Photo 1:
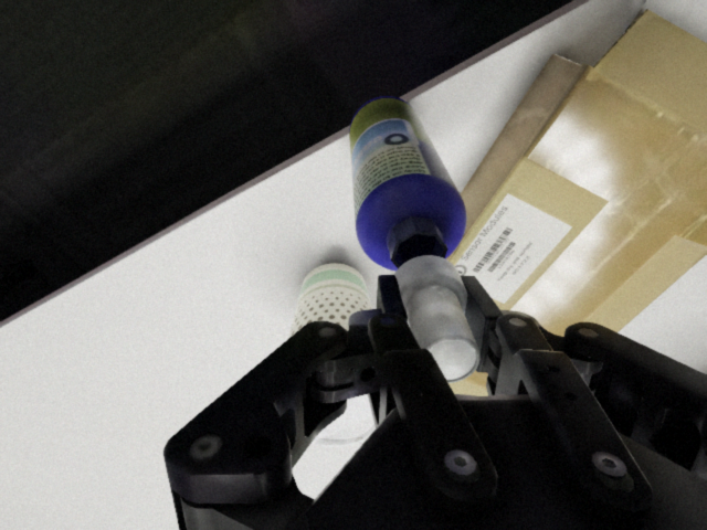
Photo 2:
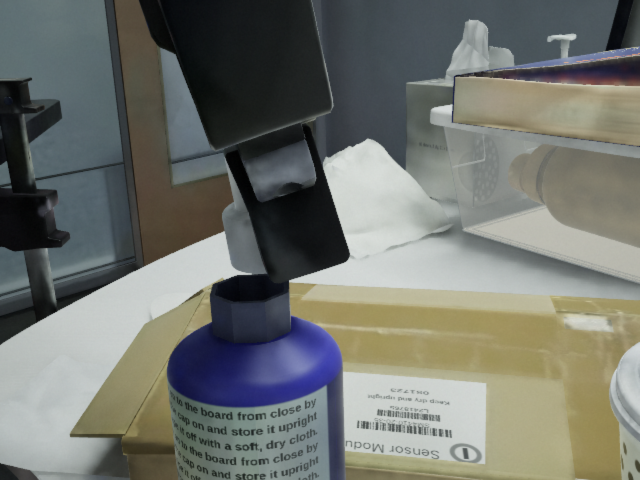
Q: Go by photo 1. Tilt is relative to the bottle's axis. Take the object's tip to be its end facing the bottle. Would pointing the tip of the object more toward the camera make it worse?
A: No

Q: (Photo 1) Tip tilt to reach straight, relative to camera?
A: 8° toward the camera.

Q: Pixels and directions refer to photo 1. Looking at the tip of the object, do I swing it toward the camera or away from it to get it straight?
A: Toward

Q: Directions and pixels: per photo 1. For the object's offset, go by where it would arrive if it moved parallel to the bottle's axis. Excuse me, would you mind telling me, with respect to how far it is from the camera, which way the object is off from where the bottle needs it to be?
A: Too far from the camera
